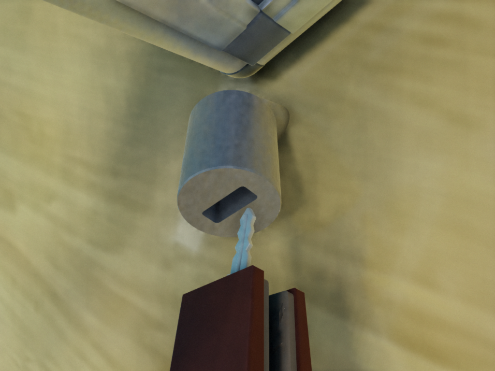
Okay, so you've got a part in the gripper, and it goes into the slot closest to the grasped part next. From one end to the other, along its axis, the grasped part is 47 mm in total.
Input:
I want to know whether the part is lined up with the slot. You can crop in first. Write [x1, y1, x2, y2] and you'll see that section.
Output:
[160, 120, 330, 290]
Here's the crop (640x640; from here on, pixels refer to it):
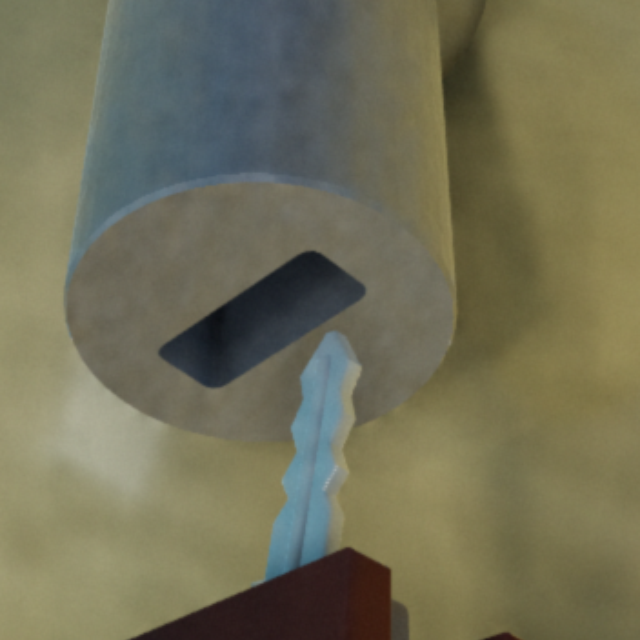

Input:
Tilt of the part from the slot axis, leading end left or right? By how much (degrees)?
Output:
7 deg right

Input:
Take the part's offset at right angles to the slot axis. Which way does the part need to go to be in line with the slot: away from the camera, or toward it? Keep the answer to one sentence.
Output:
It needs to go away from the camera.

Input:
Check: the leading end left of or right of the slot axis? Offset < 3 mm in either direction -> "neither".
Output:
Right

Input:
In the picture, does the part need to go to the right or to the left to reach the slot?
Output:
It needs to go to the left.

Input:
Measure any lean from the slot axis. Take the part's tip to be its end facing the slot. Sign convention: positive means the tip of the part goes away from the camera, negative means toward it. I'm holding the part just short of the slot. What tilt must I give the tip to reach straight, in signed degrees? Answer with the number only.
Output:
13
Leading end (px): [336, 334]
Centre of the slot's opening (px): [260, 322]
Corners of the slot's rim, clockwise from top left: [152, 352], [311, 246], [372, 291], [214, 392]
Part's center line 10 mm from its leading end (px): [317, 463]
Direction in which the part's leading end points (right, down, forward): [0.13, -0.85, 0.52]
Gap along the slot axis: 9 mm
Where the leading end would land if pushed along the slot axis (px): [336, 247]
